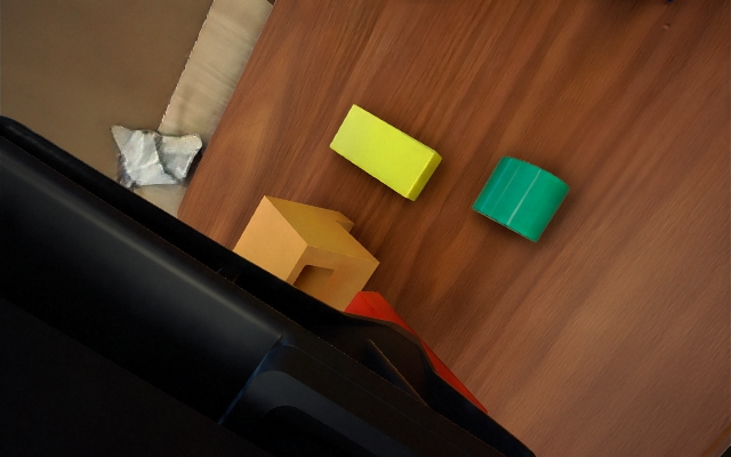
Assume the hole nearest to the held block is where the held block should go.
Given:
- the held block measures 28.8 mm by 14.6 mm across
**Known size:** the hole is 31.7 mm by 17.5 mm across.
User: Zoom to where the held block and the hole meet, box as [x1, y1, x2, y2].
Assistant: [210, 180, 400, 370]
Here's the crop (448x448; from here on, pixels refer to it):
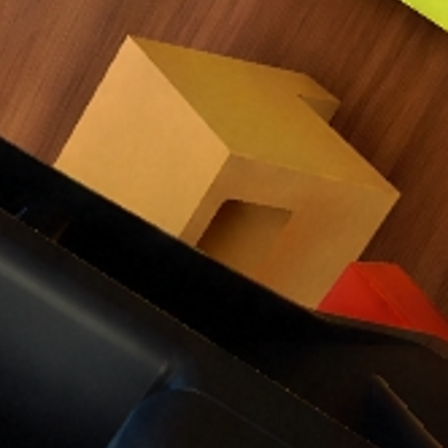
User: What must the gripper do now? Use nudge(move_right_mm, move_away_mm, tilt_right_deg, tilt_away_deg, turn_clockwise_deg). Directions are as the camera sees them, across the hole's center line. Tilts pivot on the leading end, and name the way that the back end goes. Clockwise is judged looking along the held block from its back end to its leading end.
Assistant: nudge(-10.6, -8.3, 0, -6, 1)
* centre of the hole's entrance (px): [217, 274]
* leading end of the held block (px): [328, 319]
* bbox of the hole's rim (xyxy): [136, 197, 294, 342]
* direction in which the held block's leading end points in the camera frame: [-0.60, -0.58, 0.55]
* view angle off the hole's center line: 52 deg
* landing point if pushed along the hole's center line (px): [279, 259]
